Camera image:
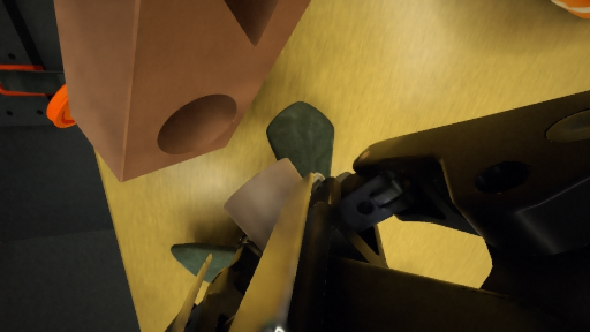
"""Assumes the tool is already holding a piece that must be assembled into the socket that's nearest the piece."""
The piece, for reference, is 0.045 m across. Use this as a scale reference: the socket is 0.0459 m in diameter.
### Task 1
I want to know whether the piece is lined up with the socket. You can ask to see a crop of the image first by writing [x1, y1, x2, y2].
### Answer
[90, 50, 310, 270]
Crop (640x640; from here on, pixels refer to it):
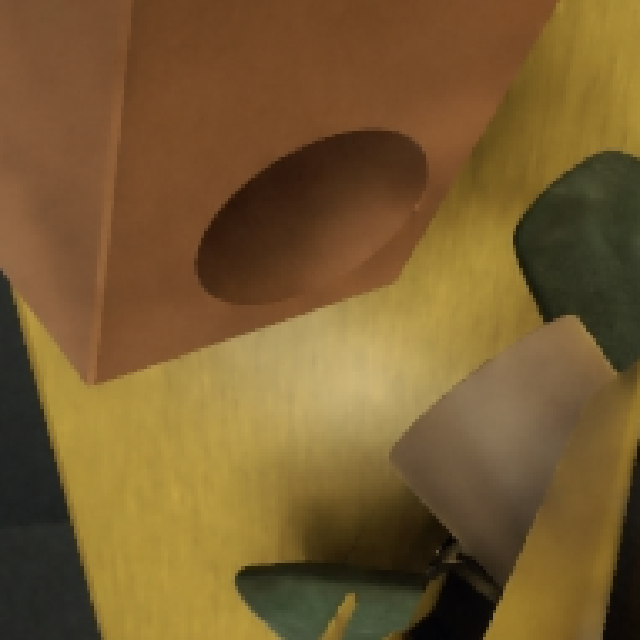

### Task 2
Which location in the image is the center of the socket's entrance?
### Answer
(325, 223)

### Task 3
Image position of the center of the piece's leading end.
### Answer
(487, 388)

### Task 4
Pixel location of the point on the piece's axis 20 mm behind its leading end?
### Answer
(551, 469)

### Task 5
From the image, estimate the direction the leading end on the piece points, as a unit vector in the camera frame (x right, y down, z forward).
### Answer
[-0.63, -0.77, 0.11]

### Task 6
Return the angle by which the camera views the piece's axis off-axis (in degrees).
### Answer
81°

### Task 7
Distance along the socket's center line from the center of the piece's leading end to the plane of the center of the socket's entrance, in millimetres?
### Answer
42 mm

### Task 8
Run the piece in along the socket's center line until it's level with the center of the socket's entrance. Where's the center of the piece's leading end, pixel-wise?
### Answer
(357, 230)

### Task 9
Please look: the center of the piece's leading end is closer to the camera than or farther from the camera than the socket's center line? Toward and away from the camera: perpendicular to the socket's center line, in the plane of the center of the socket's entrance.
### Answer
farther
